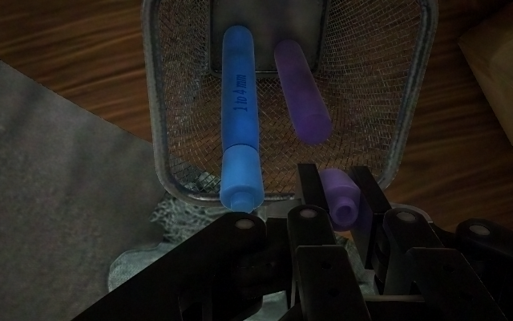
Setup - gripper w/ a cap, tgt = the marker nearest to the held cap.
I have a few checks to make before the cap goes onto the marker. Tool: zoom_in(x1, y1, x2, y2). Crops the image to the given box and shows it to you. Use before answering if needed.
zoom_in(210, 30, 440, 260)
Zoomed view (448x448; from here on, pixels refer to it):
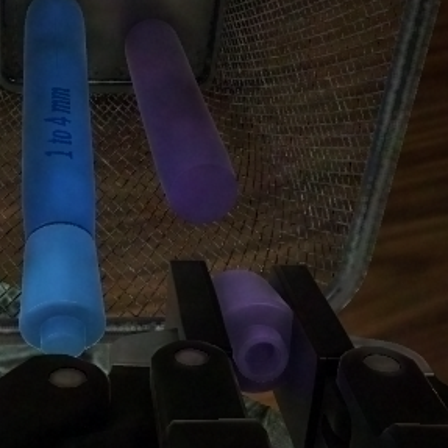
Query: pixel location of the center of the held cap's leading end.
(235, 305)
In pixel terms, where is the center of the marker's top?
(203, 194)
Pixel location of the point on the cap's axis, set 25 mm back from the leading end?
(260, 357)
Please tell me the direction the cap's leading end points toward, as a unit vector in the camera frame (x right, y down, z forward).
[-0.01, -0.30, 0.95]
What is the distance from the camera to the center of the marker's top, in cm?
19.1 cm
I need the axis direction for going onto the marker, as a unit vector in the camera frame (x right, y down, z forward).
[-0.05, -0.57, 0.82]
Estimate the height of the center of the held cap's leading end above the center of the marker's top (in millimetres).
28.5 mm
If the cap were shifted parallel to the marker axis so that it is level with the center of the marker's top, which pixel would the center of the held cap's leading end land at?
(211, 228)
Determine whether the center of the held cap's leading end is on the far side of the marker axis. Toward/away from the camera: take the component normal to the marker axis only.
yes
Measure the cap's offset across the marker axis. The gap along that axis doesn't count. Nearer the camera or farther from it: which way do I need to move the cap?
Nearer the camera.
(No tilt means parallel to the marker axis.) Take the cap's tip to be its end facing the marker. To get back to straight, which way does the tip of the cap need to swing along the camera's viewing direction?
Toward the camera
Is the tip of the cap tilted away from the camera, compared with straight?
Yes
